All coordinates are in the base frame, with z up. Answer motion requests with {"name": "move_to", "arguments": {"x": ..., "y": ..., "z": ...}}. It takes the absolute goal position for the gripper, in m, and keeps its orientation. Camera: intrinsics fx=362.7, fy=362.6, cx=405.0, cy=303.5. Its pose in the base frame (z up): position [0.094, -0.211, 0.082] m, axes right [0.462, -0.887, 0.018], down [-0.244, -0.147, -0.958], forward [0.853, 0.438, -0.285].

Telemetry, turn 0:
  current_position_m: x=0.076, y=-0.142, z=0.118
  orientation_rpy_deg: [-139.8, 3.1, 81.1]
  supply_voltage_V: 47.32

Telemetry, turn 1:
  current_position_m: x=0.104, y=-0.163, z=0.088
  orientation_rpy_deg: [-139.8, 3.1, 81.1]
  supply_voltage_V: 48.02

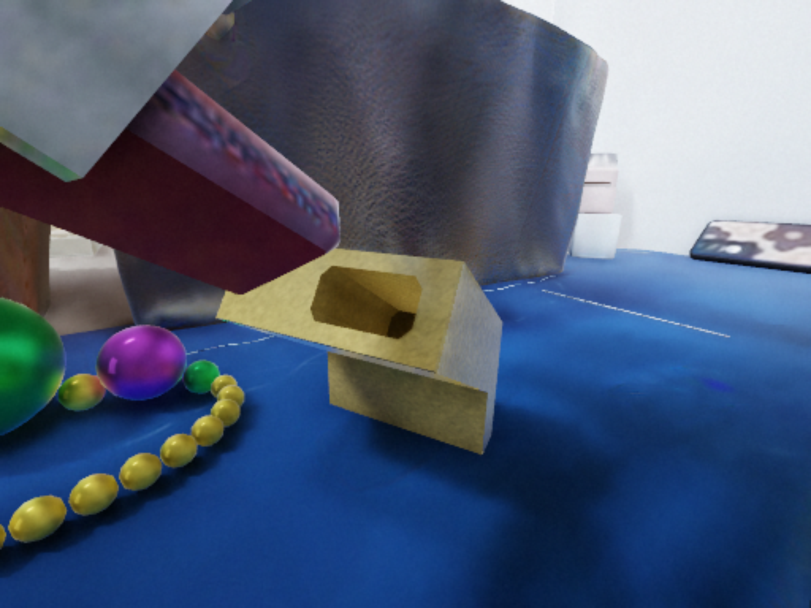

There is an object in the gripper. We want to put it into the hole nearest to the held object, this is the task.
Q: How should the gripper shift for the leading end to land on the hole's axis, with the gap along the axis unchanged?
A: {"name": "move_to", "arguments": {"x": 0.104, "y": -0.163, "z": 0.087}}
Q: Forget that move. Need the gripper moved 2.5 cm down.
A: {"name": "move_to", "arguments": {"x": 0.104, "y": -0.163, "z": 0.063}}
